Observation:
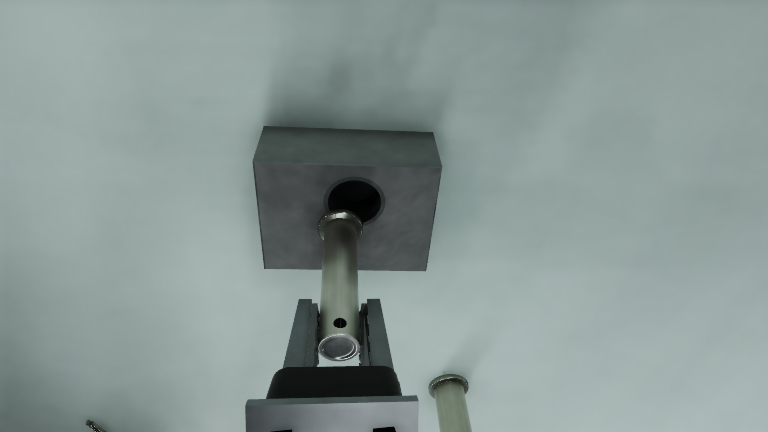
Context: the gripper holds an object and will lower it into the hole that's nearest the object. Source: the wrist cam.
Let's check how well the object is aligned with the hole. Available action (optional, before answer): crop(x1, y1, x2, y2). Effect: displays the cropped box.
crop(220, 130, 450, 360)
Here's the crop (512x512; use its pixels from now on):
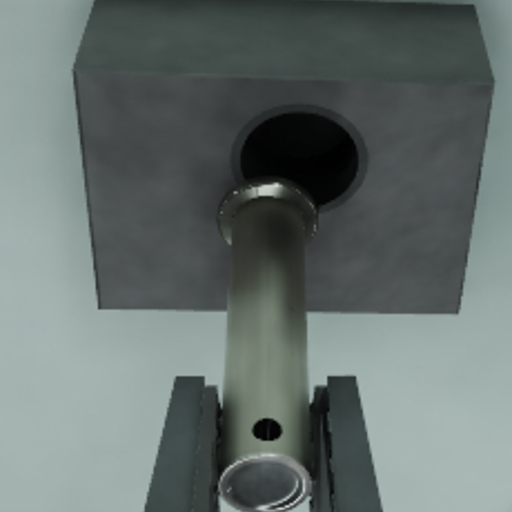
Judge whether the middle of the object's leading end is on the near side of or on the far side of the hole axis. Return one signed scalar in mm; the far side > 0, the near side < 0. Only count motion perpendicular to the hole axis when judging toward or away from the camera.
12
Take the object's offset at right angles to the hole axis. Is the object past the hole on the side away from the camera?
Yes
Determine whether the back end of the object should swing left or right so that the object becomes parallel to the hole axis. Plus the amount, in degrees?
Left, 1°
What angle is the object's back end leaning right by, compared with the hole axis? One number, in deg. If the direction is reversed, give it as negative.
1
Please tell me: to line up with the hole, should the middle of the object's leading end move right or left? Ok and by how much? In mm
Right, 6 mm
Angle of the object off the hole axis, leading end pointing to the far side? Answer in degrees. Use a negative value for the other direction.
0
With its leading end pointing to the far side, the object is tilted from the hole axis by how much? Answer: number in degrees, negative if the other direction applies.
0
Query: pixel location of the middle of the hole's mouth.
(299,162)
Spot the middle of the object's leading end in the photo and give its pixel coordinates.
(267,214)
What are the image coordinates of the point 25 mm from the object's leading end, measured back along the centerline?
(267,304)
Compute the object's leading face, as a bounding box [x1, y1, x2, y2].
[217, 174, 317, 253]
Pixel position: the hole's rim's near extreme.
(301,112)
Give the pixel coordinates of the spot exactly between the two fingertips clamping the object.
(266,419)
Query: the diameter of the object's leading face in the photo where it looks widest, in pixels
101 px
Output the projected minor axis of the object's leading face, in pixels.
79 px
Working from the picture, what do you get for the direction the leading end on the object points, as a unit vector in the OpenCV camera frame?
[-0.07, -0.60, 0.80]
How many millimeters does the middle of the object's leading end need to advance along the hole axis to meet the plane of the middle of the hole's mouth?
0 mm
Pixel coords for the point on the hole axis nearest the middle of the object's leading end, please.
(299,162)
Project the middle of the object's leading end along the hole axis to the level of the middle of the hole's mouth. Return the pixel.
(268,214)
